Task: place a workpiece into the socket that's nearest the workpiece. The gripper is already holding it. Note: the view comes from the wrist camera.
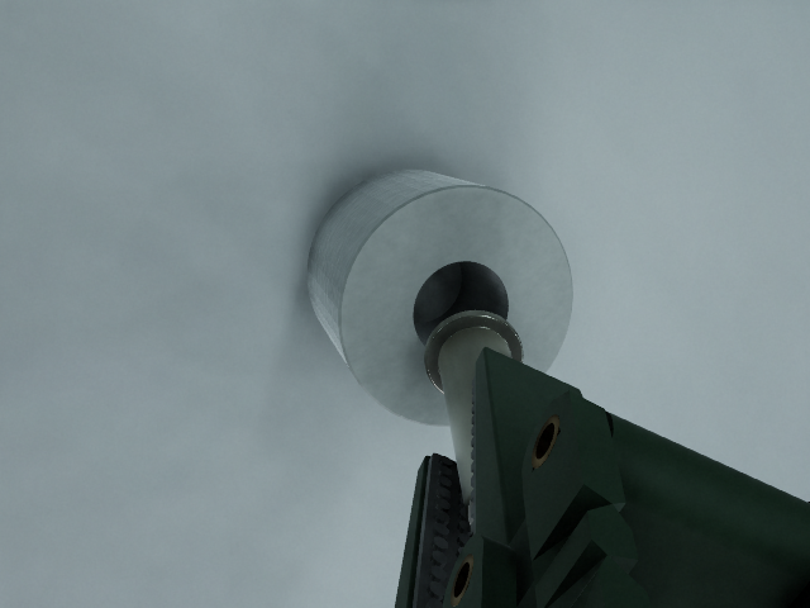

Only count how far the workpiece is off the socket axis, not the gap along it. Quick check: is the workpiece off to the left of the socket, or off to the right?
It's off to the left.
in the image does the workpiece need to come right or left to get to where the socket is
right
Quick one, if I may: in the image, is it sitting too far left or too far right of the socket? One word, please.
left
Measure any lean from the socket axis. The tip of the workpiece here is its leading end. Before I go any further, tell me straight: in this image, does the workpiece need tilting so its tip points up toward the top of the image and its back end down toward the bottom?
No
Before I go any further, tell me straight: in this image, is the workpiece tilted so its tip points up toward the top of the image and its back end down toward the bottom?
Yes
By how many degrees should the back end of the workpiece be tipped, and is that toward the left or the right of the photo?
14°, toward the right.
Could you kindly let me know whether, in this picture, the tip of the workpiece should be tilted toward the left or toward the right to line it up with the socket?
The tip should be tilted toward the left.
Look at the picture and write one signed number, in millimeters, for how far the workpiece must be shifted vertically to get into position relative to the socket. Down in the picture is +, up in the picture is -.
-9 mm
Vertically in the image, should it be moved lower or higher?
Higher
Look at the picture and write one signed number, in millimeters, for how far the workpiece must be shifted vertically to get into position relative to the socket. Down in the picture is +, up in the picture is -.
-9 mm
